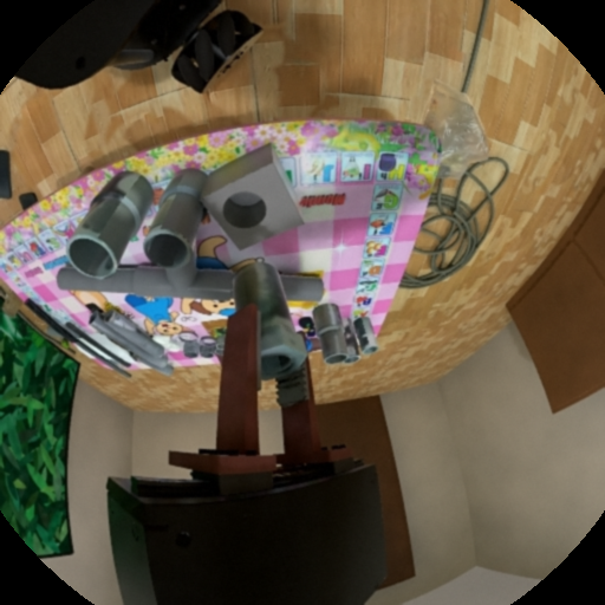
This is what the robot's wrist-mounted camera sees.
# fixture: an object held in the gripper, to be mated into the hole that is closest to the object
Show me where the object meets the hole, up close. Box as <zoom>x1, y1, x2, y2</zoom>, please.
<zoom>170, 140, 420, 390</zoom>
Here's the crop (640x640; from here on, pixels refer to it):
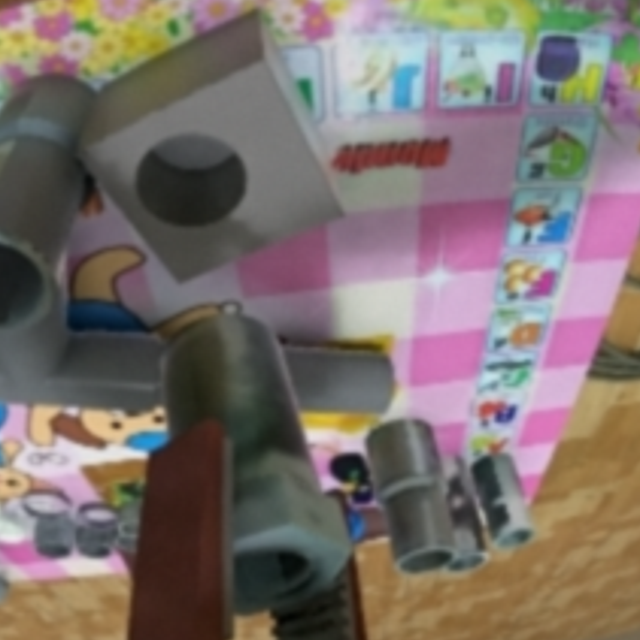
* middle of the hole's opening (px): (190, 182)
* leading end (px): (220, 361)
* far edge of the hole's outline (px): (190, 227)
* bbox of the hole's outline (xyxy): [134, 134, 246, 226]
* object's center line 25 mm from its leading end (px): (234, 432)
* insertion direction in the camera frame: [-0.14, -0.80, 0.58]
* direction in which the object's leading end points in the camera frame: [-0.25, -0.73, 0.64]
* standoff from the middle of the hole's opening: 59 mm
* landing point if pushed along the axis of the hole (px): (218, 226)

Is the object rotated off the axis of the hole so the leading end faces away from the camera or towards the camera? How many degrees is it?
away, 6°

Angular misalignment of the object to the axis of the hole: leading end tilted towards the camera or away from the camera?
away

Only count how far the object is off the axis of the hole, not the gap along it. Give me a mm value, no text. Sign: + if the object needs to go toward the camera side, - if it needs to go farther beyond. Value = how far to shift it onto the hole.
17
